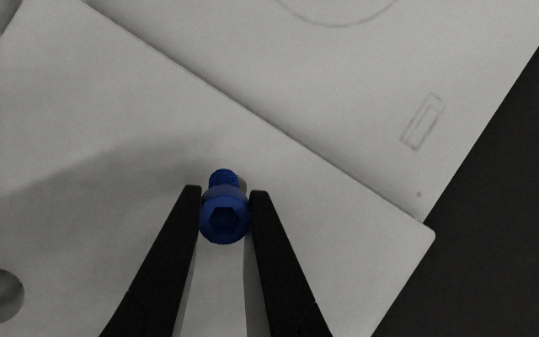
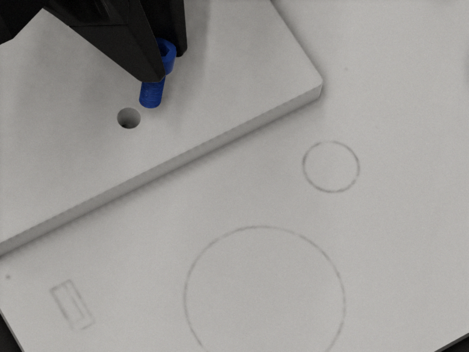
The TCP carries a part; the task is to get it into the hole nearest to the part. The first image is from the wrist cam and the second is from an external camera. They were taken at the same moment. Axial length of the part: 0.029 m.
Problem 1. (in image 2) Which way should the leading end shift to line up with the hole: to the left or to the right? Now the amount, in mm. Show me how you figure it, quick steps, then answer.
Leading end at [149, 101], hole at [129, 117]
Gap along the axis ≈ 9.9 mm
Pushed straight in, it lands at [148, 113]
Its miss has a component of 19.2 px to the right
Scale that way ≈ 2.6 px/mm
Offset = 19.2 / 2.6 = 7.4 mm
Final answer: left, 7.4 mm
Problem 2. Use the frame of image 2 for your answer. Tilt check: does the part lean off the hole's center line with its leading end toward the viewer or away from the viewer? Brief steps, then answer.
Leading end at [149, 101]
20 mm back along its center line: [156, 65]
If it were straight, that would be at [152, 76]
The difference has a component of 12.2 px away from the viewer
At about 2.36 px/mm, that's 12.2 / 2.36 = 5.2 mm
Its back end leans asin(5.2 / 20) = 15° that way, so its leading end points toward the viewer
Final answer: toward
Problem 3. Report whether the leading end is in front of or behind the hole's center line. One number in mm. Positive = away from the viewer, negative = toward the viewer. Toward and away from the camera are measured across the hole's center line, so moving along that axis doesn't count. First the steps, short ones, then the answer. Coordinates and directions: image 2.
Image 2: leading end at [149, 101], hole at [129, 117]
Image 1: leading end at [223, 181], hole at [232, 189]
Let g be the gap along the axis, d the offset away from image 2's camera, and s the offset to the right in image 2
s ≈ 7.4 mm
In image 2 it looks 7.0 mm out along the axis: 0.46 g + 0.89 d - 0.01 s = 7.0
In image 1 it looks -3.3 mm out along the axis: 0.4 g - 0.3 d - 0.86 s = -3.3
Solving: g = 9.8 mm, d = 2.9 mm
Final answer: +2.9
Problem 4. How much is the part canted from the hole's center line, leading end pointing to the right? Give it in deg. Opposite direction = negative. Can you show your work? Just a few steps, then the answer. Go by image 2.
Leading end at [149, 101]
20 mm back along its center line: [156, 65]
If it were straight, that would be at [152, 76]
The difference has a component of 3.5 px to the right
At about 2.68 px/mm, that's 3.5 / 2.68 = 1.3 mm
Its back end leans asin(1.3 / 20) = 4° that way, so its leading end points to the left
Final answer: -4
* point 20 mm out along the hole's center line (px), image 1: [252, 210]
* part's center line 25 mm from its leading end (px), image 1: [224, 215]
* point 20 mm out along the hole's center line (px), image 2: [130, 93]
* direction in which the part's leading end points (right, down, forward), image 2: [-0.16, 0.64, 0.75]
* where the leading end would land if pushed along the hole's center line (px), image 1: [214, 172]
